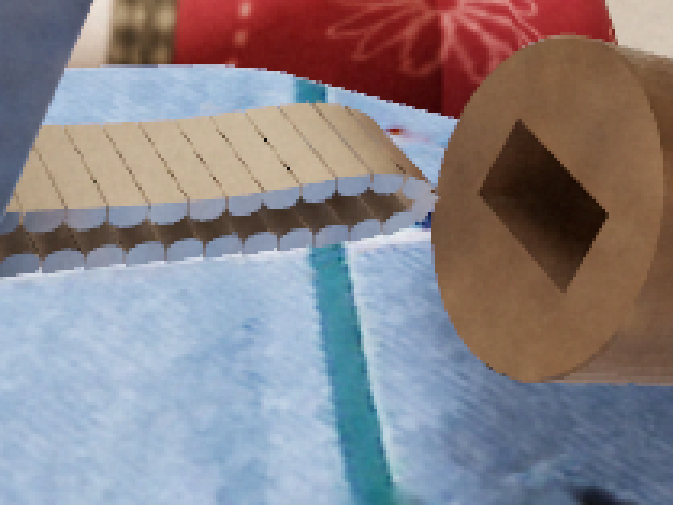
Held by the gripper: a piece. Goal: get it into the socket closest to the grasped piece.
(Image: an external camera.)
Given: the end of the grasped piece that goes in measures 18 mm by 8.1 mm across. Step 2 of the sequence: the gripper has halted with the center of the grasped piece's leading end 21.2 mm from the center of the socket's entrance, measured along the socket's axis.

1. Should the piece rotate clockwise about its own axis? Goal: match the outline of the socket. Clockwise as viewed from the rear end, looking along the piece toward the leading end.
yes
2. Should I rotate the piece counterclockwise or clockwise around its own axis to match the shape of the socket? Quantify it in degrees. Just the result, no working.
7° clockwise
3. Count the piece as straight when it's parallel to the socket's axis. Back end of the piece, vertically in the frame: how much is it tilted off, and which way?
11°, down
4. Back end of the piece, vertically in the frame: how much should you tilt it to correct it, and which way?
11°, up
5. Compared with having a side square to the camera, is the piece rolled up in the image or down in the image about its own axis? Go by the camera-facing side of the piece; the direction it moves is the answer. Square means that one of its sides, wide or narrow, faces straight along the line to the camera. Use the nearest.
down
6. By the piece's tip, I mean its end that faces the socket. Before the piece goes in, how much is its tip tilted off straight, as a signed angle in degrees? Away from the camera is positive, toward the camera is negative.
-11°
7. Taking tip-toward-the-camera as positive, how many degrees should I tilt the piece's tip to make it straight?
-11 degrees
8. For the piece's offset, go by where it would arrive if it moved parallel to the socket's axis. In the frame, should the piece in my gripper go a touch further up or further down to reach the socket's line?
down
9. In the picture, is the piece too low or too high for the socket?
It's too high in the picture.
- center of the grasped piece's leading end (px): [404, 164]
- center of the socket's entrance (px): [540, 203]
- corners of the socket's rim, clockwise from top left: [518, 117], [609, 214], [564, 294], [477, 193]
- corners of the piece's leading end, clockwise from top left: [376, 112], [442, 182], [434, 221], [369, 148]
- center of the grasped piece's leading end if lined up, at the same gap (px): [398, 184]
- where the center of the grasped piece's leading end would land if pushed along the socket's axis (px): [545, 185]
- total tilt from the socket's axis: 16°
